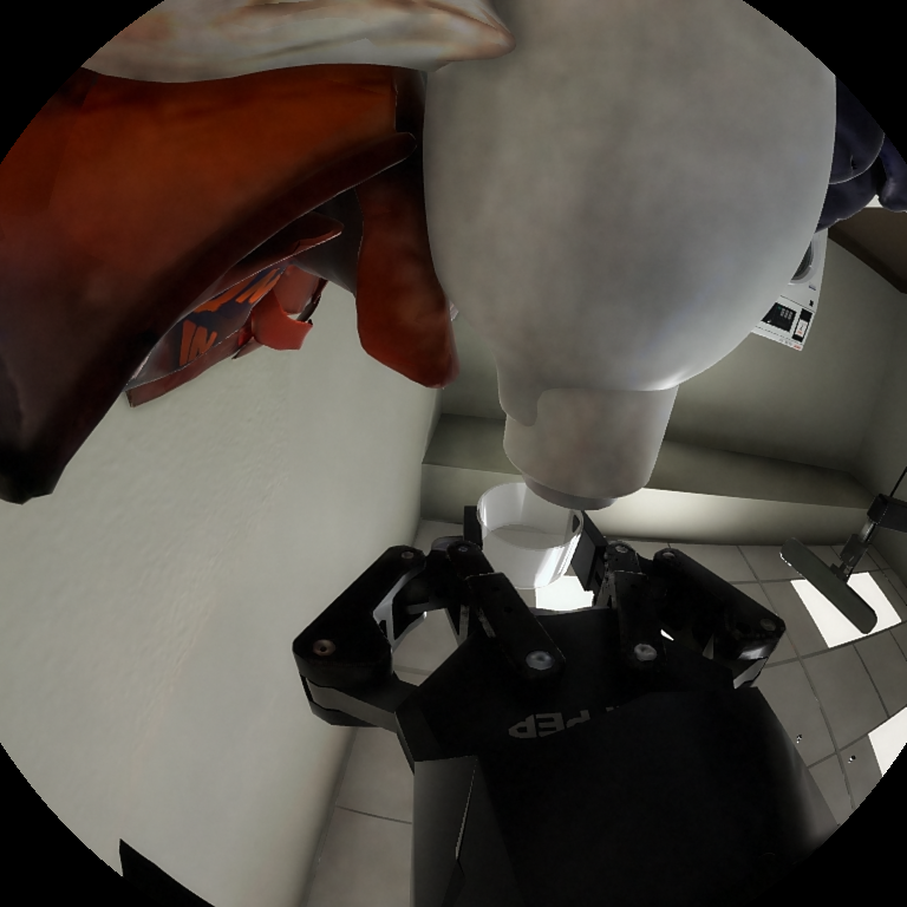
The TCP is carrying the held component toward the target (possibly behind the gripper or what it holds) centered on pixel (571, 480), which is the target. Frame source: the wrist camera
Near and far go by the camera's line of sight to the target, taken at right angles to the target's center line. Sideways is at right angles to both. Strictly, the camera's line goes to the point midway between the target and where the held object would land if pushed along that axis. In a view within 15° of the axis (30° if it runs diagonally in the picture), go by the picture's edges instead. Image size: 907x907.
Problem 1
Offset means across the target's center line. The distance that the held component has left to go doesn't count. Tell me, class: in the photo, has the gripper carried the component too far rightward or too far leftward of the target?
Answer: It has carried it too far leftward.

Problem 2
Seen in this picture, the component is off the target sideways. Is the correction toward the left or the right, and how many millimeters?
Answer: Toward the right, 13 mm

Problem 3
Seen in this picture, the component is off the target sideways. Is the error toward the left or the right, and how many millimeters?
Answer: Toward the left, 13 mm

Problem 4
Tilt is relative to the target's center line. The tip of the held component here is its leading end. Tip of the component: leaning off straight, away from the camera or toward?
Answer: Toward

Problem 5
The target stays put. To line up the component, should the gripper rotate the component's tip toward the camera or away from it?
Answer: Rotate the tip 3° away from the camera.

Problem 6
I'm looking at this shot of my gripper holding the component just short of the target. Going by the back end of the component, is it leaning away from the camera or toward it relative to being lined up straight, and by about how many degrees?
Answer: Away from the camera, 3°
